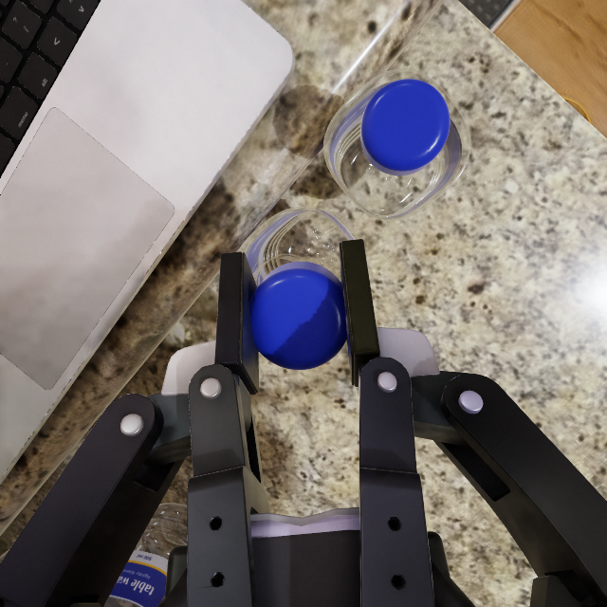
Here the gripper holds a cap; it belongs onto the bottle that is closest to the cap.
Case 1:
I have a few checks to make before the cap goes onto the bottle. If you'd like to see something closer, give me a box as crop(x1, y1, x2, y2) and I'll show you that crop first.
crop(200, 190, 400, 390)
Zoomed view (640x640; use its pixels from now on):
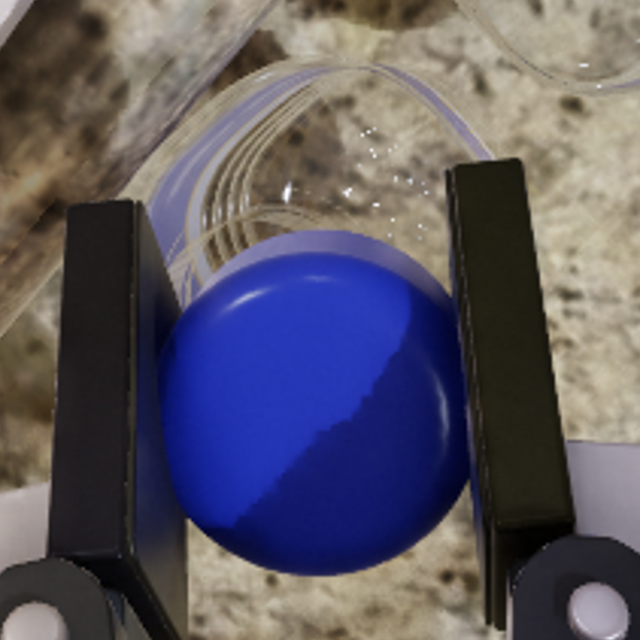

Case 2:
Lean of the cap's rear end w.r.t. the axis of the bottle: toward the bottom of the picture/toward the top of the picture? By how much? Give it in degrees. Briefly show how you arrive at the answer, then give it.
Leading end at [323, 380]
20 mm back along its center line: [312, 428]
If it were straight, that would be at [290, 426]
The difference has a component of 1.1 px toward the bottom of the picture
At about 10.91 px/mm, that's 1.1 / 10.91 = 0.1 mm
Its rear end leans asin(0.1 / 20) = 0° that way
=> 0°

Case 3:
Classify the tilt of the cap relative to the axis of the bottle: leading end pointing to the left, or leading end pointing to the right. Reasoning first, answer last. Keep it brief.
Leading end at [323, 380]
20 mm back along its center line: [312, 428]
If it were straight, that would be at [290, 426]
The difference has a component of 21.4 px to the right
At about 11.09 px/mm, that's 21.4 / 11.09 = 1.9 mm
Its rear end leans asin(1.9 / 20) = 5° that way, so its leading end points to the left
=> left
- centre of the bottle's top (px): [253, 322]
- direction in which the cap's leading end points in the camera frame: [0.05, -0.20, 0.98]

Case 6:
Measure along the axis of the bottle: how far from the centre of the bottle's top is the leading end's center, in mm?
Can't tell exactly from nearly end-on: probably 16 to 34 mm. A side view would settle it.
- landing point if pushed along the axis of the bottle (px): [360, 328]
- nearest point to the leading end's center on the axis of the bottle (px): [195, 371]
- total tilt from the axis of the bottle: 6°
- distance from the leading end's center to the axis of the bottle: 13.5 mm
